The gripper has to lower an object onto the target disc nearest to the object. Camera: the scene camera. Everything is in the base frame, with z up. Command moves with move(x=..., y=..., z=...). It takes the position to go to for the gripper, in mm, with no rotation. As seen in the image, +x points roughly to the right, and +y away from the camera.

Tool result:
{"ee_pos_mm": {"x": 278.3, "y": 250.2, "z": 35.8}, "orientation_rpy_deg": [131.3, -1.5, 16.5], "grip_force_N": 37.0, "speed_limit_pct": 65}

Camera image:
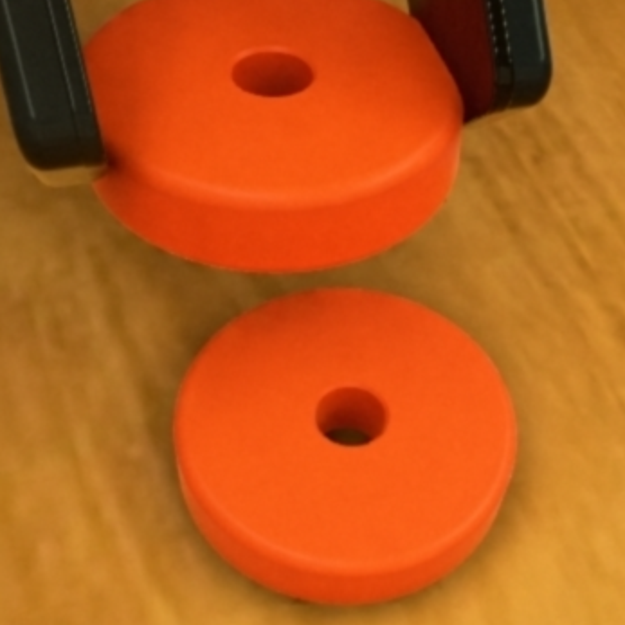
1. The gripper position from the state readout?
{"x": 278.3, "y": 250.2, "z": 35.8}
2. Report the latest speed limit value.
65%
